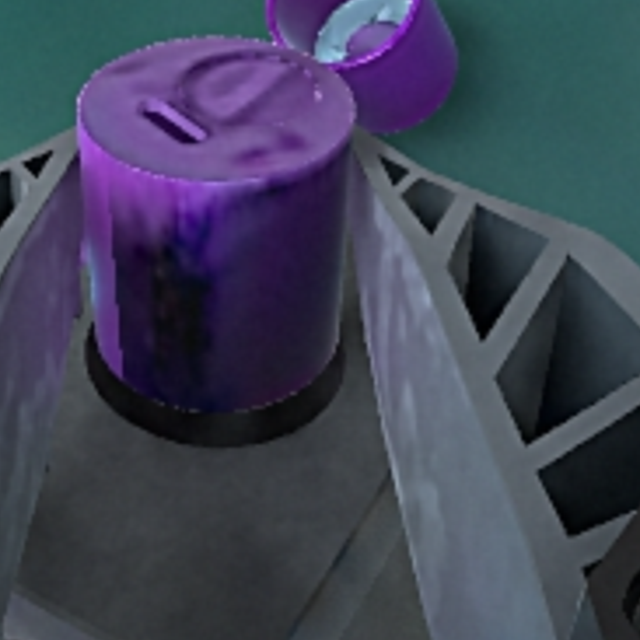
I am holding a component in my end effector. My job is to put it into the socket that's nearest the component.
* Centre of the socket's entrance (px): [215, 351]
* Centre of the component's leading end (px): [217, 326]
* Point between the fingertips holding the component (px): [217, 193]
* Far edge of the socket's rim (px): [220, 268]
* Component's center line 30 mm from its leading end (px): [215, 102]
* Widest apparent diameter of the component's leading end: 242 px
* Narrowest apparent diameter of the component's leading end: 162 px
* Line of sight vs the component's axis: 47 degrees
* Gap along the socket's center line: 2 mm
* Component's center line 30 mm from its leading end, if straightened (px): [231, 102]
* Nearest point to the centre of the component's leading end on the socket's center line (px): [216, 340]
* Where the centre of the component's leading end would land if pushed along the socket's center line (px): [216, 336]

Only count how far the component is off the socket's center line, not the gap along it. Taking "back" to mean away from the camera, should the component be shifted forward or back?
forward

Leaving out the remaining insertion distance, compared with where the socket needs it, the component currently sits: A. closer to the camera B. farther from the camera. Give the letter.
B

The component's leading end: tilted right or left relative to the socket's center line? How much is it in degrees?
Right, 3 degrees
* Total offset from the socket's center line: 2 mm
